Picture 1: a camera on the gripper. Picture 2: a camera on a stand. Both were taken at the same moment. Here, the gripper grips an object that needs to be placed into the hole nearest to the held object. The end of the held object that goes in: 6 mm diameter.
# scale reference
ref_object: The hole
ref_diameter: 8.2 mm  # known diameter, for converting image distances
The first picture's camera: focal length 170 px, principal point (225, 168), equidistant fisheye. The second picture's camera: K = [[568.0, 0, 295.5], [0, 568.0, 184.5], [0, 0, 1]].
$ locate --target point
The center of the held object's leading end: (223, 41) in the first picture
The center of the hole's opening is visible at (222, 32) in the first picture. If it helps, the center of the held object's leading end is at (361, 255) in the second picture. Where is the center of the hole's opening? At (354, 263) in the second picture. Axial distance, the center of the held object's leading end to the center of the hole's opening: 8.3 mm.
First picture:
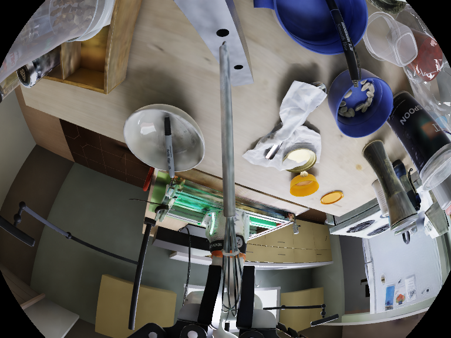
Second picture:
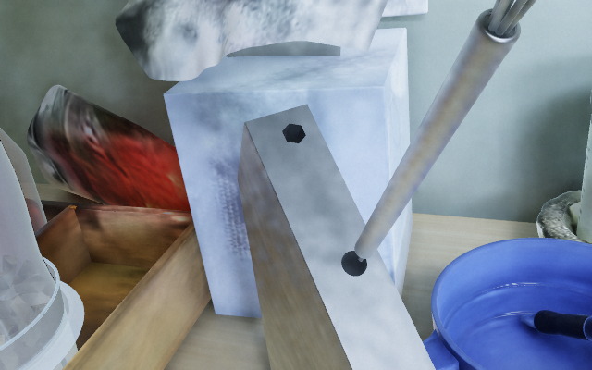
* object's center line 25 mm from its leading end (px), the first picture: (225, 74)
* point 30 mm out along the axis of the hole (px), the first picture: (227, 70)
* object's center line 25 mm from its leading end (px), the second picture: (379, 224)
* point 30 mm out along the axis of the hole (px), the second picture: (381, 231)
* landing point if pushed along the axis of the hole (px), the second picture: (354, 262)
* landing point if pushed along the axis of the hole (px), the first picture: (222, 32)
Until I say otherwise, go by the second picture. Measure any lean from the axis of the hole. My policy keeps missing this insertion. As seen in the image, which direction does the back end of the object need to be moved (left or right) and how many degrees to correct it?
Right, 3 degrees
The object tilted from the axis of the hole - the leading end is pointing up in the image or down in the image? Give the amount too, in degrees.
1 deg down
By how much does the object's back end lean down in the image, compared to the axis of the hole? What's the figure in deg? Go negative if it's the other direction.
-1
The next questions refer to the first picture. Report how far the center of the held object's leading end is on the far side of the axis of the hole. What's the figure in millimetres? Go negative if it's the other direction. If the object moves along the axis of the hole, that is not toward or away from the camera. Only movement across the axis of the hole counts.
-0.1
